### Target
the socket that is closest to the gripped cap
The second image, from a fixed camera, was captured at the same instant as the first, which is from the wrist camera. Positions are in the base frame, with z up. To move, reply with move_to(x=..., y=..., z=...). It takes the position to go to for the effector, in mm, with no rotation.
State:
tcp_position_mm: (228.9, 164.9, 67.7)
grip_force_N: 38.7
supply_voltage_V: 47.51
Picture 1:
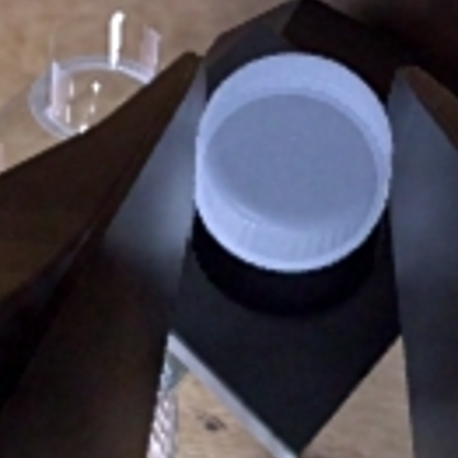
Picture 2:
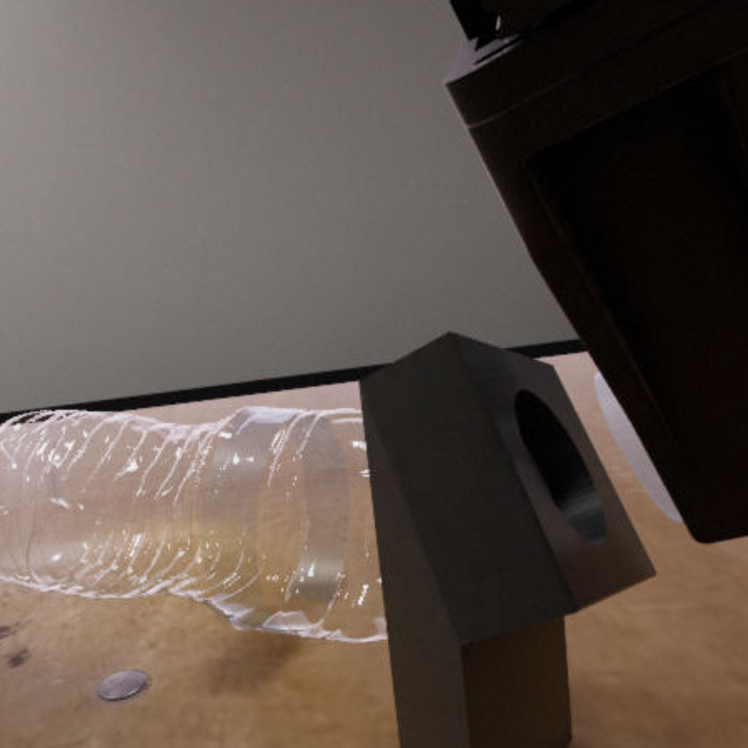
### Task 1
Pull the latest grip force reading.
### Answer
38.7 N
